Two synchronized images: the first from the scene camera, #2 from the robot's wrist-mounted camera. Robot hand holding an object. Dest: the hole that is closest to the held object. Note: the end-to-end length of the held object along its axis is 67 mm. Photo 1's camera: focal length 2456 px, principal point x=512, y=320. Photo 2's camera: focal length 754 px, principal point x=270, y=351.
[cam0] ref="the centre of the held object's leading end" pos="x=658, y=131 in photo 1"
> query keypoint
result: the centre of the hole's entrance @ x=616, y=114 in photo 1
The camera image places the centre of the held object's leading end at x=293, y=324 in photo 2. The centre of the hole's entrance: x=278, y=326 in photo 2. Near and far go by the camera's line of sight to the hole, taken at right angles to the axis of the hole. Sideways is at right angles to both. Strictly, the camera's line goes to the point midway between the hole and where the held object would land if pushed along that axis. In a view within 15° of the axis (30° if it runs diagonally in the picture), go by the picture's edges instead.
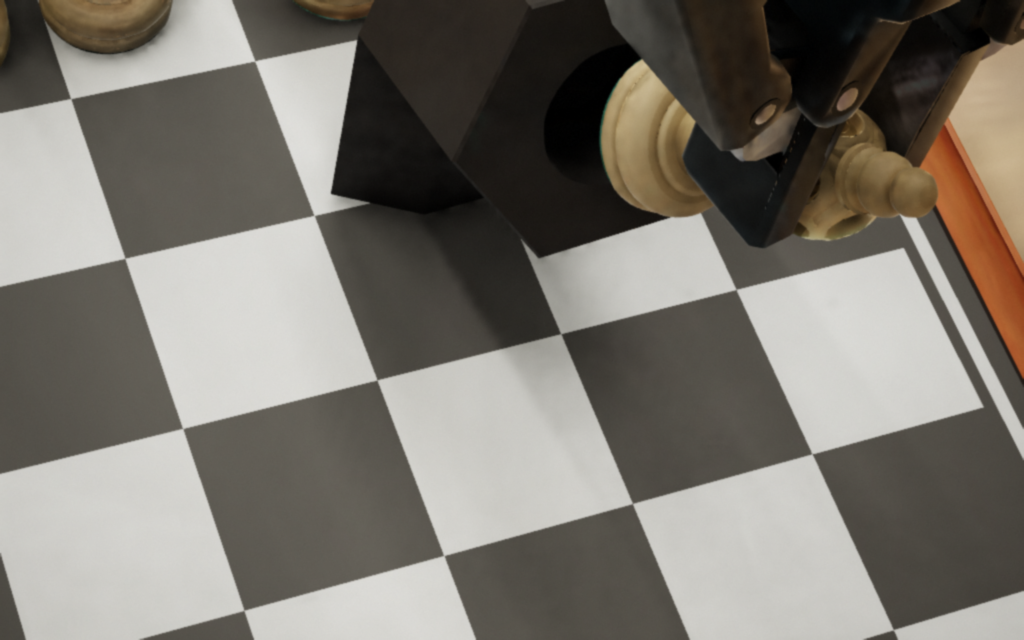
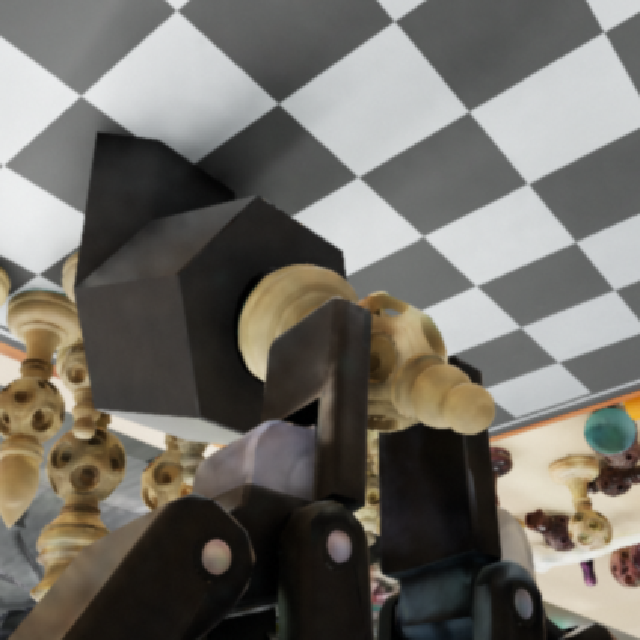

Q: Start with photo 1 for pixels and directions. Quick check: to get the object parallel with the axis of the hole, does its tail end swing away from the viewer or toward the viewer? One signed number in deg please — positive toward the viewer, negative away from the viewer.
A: -9
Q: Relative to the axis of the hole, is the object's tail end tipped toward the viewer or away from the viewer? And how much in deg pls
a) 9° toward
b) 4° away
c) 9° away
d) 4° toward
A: a
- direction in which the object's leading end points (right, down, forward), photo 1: [-0.58, -0.22, 0.79]
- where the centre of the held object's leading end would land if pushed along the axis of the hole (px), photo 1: x=635, y=103
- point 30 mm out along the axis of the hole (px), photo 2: x=376, y=321
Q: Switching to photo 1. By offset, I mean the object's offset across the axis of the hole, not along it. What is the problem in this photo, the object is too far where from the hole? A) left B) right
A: B
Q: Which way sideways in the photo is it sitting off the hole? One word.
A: right
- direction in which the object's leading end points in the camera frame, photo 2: [-0.38, -0.22, 0.90]
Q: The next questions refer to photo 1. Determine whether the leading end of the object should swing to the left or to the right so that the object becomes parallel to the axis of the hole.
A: right
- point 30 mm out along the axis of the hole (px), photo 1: x=695, y=207
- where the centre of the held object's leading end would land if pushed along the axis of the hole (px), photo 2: x=266, y=326
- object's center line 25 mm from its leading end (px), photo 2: x=345, y=348
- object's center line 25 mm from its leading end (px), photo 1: x=752, y=154
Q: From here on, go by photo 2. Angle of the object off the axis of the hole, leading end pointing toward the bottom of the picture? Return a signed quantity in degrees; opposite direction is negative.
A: -12
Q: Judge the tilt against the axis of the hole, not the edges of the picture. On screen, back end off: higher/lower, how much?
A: Lower, 12°
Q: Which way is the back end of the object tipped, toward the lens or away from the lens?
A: Toward the lens
